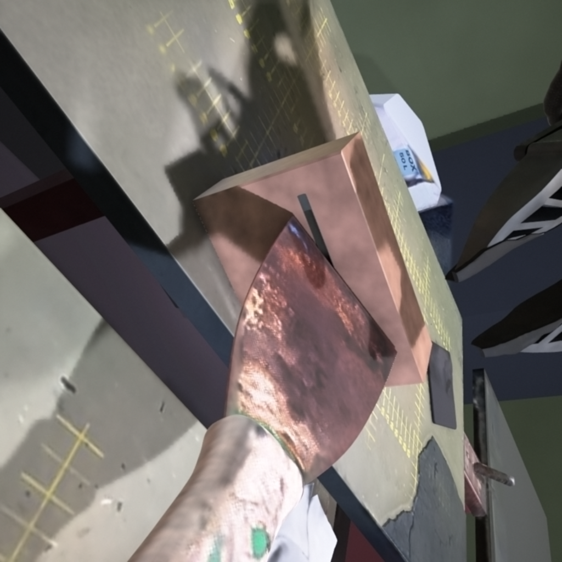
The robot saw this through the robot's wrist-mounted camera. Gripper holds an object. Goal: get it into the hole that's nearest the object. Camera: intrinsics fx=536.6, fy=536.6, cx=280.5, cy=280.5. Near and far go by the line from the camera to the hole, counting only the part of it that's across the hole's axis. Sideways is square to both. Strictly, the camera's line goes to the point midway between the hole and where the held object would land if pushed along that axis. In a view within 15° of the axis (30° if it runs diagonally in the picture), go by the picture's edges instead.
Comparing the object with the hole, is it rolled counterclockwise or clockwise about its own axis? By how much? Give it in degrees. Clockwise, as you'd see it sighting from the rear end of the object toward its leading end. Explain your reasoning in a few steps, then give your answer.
Across its leading end, its midline runs from [292, 216] to [396, 352]
Matched to the hole, that would run from [315, 205] to [374, 358]
So it's rolled about 17° counterclockwise
Answer: Counterclockwise, 17 degrees
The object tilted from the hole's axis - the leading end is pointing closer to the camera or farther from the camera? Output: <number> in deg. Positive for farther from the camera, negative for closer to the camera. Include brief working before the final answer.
If it were straight, the object would be seen about 32° from end-on
It's seen about 31° from end-on
Its rear end leans 32 - 31 = 1° closer to the camera, so its leading end points farther from the camera
Answer: 1
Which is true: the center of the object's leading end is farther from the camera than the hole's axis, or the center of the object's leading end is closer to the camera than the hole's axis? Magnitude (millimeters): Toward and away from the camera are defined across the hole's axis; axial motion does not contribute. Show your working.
Leading end at [346, 286], hole at [339, 291]
Gap along the axis ≈ 2.3 mm
Pushed straight in, it lands at [347, 283]
Its miss has a component of 10.5 px closer to the camera
Scale that way ≈ 1.85 px/mm
Offset = 10.5 / 1.85 = 5.7 mm
Answer: Closer, 5.7 mm
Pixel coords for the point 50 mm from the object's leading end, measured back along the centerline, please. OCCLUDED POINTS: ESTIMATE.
[314, 347]
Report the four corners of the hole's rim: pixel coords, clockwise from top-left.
[303, 211], [311, 209], [371, 363], [364, 364]
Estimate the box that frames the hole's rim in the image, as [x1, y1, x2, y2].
[303, 209, 371, 364]
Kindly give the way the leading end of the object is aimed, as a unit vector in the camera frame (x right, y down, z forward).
[0.34, -0.46, 0.82]
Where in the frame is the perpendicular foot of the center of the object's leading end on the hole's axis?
[338, 293]
